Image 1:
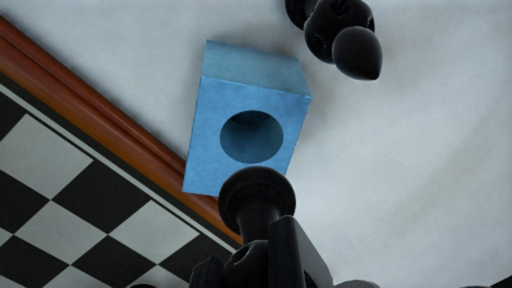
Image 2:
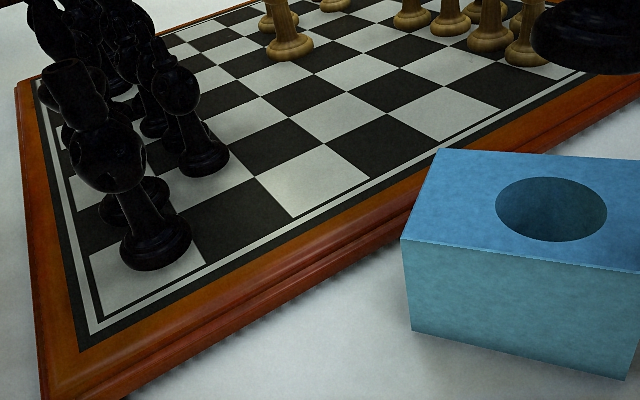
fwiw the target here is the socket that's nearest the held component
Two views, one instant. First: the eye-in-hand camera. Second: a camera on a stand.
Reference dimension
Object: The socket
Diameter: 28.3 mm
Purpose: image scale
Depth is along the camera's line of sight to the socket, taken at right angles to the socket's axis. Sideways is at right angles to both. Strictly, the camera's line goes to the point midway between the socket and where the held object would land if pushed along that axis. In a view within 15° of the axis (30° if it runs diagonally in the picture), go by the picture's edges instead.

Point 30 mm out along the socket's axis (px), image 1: x=254, y=181
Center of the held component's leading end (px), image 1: x=256, y=198
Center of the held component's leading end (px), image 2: x=590, y=51
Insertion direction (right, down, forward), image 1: [-0.05, -0.56, 0.83]

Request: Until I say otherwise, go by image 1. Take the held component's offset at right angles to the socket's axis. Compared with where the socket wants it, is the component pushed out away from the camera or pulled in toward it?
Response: Pulled in

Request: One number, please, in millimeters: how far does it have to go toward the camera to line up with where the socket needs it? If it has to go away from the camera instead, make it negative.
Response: -4.4 mm
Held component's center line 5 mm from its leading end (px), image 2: x=598, y=28
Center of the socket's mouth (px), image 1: x=251, y=138
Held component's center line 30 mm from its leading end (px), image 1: x=261, y=255
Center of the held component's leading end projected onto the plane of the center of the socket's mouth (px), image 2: x=566, y=206
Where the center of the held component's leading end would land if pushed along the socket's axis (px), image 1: x=251, y=129
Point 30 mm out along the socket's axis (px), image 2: x=560, y=111
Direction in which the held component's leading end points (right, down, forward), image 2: [0.00, 0.77, 0.64]
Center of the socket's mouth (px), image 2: x=548, y=206
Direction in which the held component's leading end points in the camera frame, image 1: [-0.04, -0.38, 0.92]

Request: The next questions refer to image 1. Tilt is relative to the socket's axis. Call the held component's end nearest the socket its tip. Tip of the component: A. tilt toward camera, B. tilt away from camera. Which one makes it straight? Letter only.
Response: A
